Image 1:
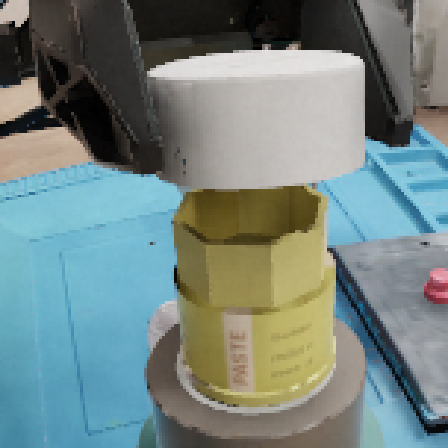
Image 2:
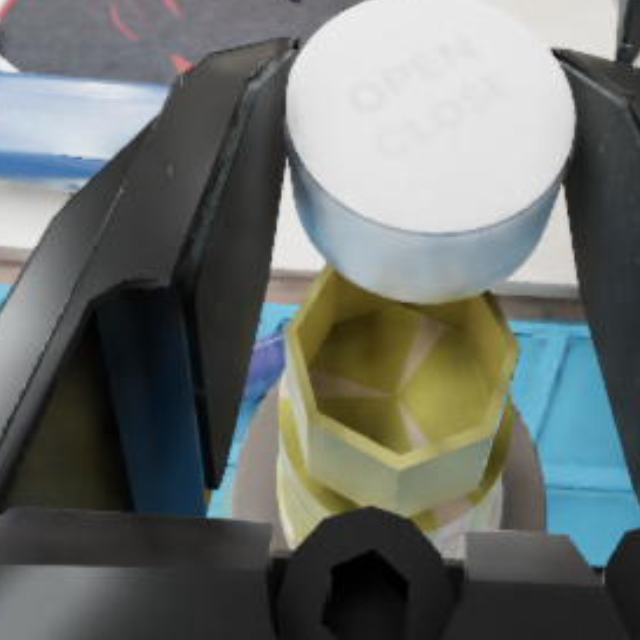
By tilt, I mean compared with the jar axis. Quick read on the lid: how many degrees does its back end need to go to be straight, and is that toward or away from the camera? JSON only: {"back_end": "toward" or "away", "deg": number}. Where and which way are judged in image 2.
{"back_end": "away", "deg": 12}
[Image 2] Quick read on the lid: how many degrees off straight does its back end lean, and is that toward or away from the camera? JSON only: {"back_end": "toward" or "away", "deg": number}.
{"back_end": "toward", "deg": 12}
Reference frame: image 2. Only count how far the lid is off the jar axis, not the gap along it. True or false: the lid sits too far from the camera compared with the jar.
True
